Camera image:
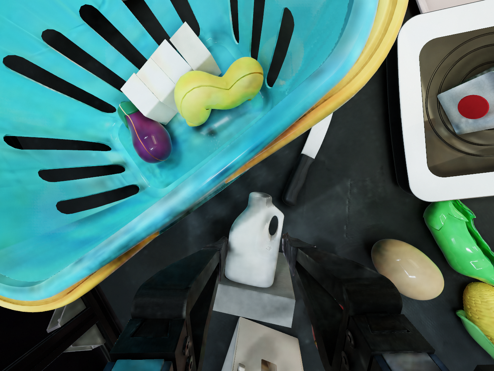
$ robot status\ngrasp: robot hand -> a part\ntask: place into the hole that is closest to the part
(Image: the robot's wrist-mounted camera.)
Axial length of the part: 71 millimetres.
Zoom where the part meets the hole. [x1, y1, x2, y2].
[200, 160, 360, 320]
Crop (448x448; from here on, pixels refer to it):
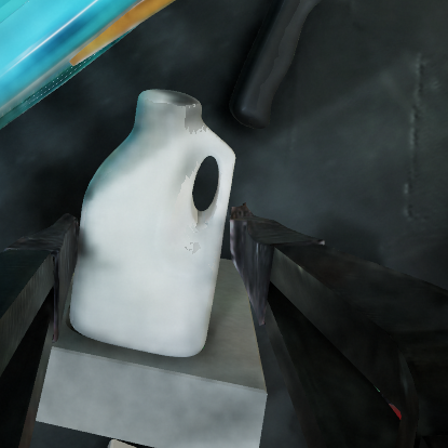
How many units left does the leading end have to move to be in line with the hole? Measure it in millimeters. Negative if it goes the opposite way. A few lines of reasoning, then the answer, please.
Leading end at (138, 319), hole at (137, 315)
Gap along the axis ≈ 1.2 mm
Pushed straight in, it lands at (137, 322)
Its miss has a component of 1.6 px right
Scale that way ≈ 3.2 px/mm
Offset = 1.6 / 3.2 = 0.5 mm
So: 0.5
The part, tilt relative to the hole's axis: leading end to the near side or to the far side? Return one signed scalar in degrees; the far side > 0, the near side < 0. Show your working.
If it were straight, the part would be seen about 59° from end-on
It's seen about 54° from end-on
Its rear end leans 59 - 54 = 5° to the near side, so its leading end points to the far side
So: 5
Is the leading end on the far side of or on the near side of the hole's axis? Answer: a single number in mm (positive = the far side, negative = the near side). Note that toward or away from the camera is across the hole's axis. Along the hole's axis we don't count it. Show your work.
Leading end at (138, 319), hole at (137, 315)
Gap along the axis ≈ 1.2 mm
Pushed straight in, it lands at (137, 322)
Its miss has a component of 6.8 px to the near side
Scale that way ≈ 1.86 px/mm
Offset = 6.8 / 1.86 = 3.7 mm
So: -3.7
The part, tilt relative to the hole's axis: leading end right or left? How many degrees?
Left, 1°
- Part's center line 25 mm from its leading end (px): (149, 245)
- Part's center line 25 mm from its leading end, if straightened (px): (148, 241)
